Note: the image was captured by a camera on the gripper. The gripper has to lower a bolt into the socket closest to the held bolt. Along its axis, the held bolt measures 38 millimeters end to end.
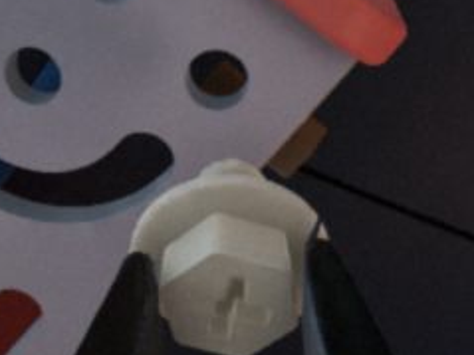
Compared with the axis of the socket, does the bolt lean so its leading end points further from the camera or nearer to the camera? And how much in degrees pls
nearer, 1 degree
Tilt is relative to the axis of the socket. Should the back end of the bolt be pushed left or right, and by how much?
Left, 4°
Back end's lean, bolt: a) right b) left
a
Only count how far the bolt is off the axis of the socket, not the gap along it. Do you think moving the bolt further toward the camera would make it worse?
No
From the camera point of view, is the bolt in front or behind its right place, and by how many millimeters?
Behind, 8.4 mm
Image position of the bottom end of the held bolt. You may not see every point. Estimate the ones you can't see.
(229, 185)
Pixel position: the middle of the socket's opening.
(216, 80)
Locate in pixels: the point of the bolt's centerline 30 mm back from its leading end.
(227, 278)
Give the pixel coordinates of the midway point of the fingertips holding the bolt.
(230, 269)
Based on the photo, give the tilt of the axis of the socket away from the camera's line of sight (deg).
20 degrees
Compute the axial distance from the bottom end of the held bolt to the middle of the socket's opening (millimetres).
35.0 mm
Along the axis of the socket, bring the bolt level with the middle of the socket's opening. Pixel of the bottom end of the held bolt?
(239, 117)
